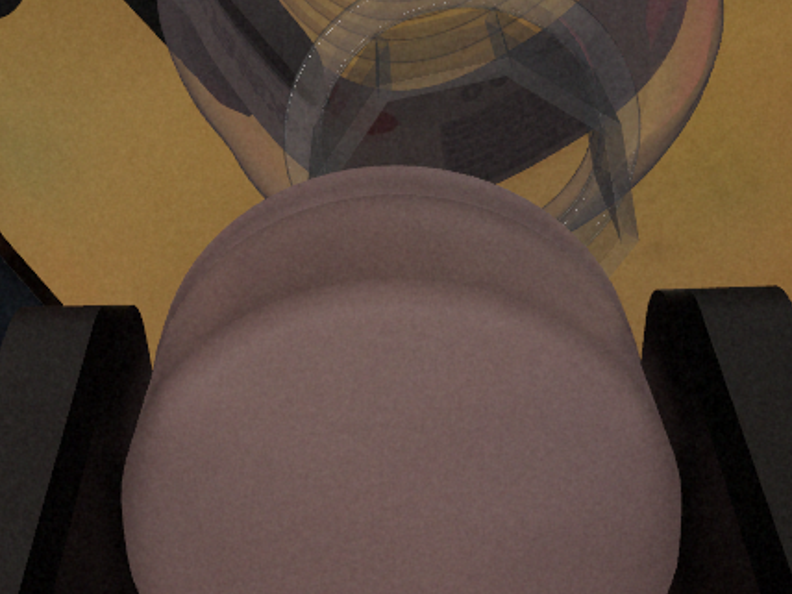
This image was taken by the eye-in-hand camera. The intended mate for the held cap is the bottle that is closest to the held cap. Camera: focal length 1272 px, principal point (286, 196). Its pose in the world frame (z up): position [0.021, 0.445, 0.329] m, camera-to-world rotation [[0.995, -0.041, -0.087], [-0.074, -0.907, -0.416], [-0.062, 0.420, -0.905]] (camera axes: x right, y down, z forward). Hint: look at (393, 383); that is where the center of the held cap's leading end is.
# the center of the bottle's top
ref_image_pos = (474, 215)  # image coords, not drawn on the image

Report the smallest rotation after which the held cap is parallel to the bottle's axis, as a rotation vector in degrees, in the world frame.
[2, 0, 0]

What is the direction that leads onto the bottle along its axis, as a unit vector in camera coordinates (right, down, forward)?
[0.06, -0.42, 0.91]

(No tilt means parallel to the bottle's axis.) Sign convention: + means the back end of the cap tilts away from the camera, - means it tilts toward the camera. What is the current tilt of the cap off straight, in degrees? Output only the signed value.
-2

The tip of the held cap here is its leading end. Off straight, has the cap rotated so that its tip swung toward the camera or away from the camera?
Away from the camera

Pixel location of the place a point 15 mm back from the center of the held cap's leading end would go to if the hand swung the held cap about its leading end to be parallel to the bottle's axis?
(397, 528)

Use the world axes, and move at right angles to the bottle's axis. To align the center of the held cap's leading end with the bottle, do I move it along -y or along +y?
+y

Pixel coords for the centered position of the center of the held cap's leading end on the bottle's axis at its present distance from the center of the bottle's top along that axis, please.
(494, 337)

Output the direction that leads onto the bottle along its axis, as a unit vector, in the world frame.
[0.00, 0.00, -1.00]

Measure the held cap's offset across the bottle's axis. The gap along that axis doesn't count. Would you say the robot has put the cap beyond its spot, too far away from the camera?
Yes

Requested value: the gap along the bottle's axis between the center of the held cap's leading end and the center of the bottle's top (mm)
18.5 mm

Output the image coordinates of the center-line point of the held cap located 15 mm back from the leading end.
(397, 522)

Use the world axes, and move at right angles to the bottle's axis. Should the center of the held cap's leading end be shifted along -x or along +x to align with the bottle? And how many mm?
+x, 6.8 mm

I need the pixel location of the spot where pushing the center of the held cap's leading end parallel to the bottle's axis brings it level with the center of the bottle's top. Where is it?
(390, 256)

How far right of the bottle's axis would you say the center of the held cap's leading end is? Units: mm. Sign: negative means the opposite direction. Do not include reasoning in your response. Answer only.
-6.9

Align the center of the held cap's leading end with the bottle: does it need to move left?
No
